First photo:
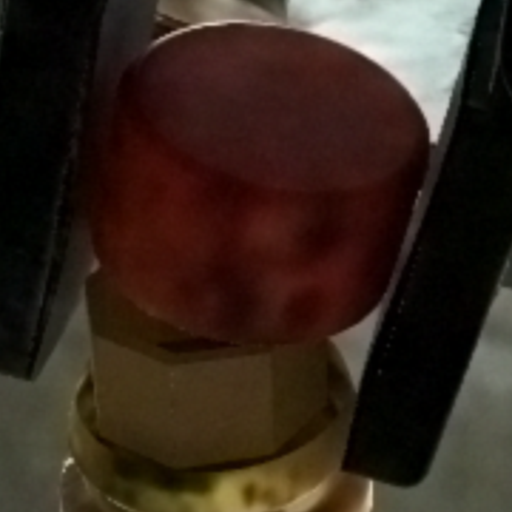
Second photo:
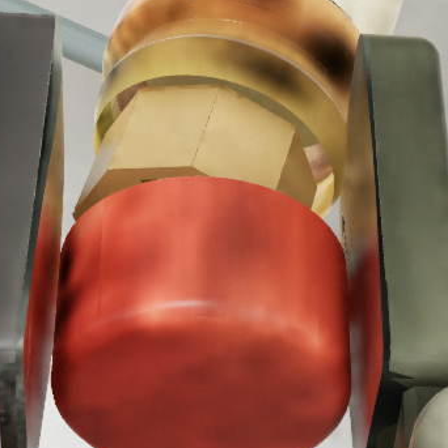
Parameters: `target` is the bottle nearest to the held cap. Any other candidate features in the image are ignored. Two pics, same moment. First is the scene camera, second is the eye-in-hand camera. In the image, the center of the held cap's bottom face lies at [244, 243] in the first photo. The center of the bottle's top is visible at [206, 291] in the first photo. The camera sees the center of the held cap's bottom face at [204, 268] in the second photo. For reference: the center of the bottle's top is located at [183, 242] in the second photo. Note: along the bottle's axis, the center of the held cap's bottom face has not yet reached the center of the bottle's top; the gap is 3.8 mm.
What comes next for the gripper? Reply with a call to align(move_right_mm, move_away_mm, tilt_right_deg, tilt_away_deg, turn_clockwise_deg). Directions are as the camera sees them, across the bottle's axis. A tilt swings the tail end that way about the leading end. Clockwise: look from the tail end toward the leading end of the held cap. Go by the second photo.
align(-2.4, 2.2, -13, 0, 0)
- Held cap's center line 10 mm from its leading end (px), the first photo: [268, 143]
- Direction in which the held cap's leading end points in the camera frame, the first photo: [-0.29, 0.81, 0.52]
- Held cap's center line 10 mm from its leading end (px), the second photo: [200, 365]
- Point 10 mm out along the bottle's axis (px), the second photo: [152, 329]
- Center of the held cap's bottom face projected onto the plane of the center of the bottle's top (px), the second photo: [215, 236]
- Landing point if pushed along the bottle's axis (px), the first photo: [245, 282]
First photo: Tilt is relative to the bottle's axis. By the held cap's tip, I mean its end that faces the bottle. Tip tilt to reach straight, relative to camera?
5.2° toward the camera.
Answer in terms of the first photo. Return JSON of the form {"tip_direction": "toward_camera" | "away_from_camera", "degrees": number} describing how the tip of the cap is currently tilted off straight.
{"tip_direction": "away_from_camera", "degrees": 5.2}
